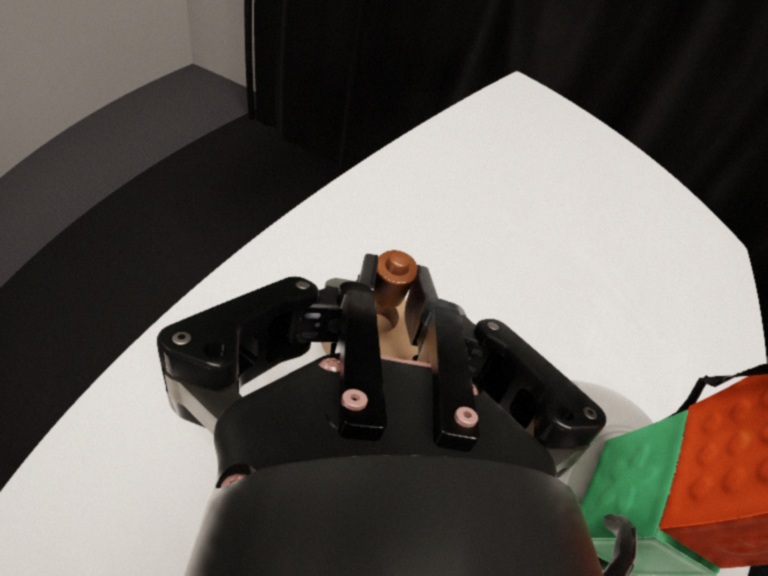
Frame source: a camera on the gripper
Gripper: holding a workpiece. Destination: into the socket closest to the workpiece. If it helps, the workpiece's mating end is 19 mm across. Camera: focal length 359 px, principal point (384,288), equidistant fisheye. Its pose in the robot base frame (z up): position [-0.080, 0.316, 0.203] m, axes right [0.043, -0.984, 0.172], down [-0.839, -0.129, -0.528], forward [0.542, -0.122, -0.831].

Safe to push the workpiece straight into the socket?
Yes. It's lined up and straight, so push it straight in.
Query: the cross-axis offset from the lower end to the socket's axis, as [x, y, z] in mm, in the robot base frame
[0.0, -0.1, 0.0]
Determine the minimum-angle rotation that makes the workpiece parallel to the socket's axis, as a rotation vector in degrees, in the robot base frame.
[0, -1, 0]
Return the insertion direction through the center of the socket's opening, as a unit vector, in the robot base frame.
[0.00, 0.00, -1.00]
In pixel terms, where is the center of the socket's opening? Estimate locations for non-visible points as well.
(380,315)
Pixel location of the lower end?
(387,294)
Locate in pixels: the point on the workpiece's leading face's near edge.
(383,307)
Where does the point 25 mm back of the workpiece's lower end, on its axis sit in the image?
(397,264)
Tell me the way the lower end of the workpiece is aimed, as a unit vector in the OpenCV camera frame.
[-0.17, 0.55, 0.82]
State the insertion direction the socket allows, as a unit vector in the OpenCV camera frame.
[-0.17, 0.53, 0.83]
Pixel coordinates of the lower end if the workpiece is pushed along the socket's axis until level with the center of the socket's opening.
(380,315)
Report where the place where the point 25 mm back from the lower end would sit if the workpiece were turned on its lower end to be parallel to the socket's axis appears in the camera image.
(397,265)
